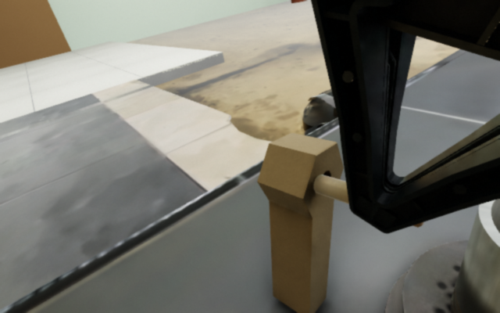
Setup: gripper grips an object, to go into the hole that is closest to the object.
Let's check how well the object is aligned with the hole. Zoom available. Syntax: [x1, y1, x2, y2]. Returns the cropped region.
[280, 130, 380, 230]
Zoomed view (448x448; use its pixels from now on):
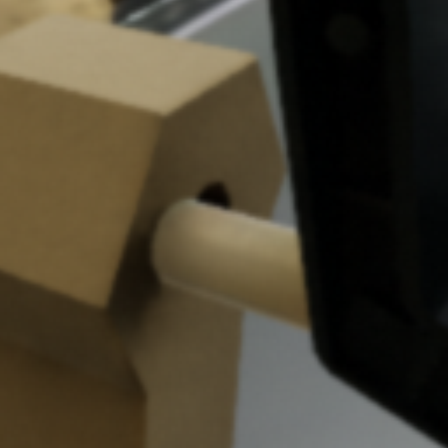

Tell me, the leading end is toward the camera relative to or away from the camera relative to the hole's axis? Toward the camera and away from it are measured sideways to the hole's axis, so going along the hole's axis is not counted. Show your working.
Leading end at (169,238), hole at (204,231)
Gap along the axis ≈ 0.5 mm
Pushed straight in, it lands at (163,236)
Its miss has a component of 37.8 px toward the camera
Scale that way ≈ 4.91 px/mm
Offset = 37.8 / 4.91 = 7.7 mm
Answer: toward
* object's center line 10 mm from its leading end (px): (279,273)
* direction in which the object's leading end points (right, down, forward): [-0.73, -0.21, 0.65]
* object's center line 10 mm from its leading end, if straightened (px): (279,274)
